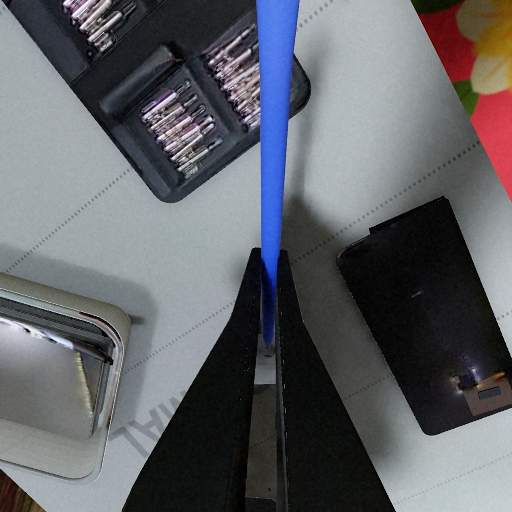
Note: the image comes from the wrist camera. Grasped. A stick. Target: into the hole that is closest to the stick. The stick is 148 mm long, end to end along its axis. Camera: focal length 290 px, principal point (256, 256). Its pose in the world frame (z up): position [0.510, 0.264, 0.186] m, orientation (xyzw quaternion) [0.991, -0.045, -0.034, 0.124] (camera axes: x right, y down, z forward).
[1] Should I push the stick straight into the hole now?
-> Yes. It's lined up and straight, so slide it straight in.
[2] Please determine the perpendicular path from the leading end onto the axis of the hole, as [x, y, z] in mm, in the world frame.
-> [0.1, -0.1, 0.2]
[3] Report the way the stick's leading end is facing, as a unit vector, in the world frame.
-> [-0.09, -0.81, -0.57]
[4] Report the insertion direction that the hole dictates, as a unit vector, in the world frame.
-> [-0.10, -0.82, -0.57]
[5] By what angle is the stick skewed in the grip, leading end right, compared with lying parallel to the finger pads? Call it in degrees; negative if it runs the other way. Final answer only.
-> 0
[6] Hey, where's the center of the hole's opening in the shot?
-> (267, 350)
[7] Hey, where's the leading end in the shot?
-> (267, 347)
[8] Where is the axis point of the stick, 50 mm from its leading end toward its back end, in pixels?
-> (269, 296)
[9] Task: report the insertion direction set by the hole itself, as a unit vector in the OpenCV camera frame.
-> [0.01, 0.66, 0.75]
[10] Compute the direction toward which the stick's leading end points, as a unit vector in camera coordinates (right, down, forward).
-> [0.02, 0.65, 0.76]
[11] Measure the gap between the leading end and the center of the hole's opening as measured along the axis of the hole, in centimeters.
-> 0.26 cm
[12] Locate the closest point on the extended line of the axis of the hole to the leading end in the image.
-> (267, 348)
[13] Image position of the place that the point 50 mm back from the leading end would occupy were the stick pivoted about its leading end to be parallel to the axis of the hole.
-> (270, 295)
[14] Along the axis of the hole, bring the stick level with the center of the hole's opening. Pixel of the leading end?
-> (267, 349)
